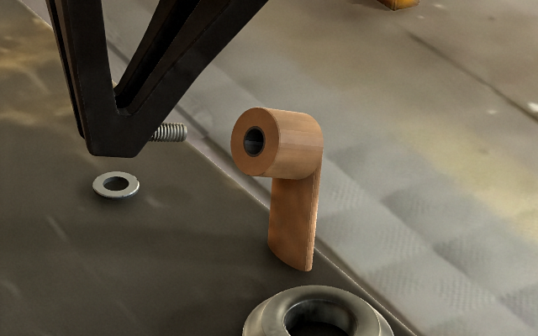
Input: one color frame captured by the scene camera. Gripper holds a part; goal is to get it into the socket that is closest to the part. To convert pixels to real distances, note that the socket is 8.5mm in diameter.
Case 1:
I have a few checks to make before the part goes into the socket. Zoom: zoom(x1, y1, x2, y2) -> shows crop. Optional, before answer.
zoom(140, 80, 330, 270)
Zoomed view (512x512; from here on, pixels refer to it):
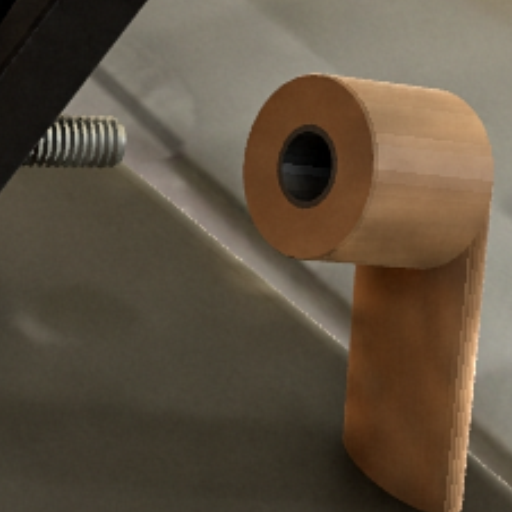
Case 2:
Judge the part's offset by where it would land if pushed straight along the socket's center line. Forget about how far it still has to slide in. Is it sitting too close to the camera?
Yes
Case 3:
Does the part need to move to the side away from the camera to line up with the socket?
Yes
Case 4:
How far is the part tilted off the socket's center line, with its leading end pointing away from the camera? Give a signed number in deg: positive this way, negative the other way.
-21
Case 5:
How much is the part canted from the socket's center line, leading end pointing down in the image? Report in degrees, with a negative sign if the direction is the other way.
-4
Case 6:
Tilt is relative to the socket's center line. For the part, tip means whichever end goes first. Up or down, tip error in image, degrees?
Up 4°
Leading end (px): (118, 142)
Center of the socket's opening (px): (306, 166)
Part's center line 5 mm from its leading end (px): (76, 141)
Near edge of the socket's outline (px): (332, 169)
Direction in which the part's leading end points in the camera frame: [0.91, 0.01, 0.42]
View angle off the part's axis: 70°
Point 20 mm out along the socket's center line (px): (186, 154)
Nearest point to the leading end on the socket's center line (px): (98, 145)
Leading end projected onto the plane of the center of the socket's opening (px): (326, 164)
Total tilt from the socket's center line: 21°
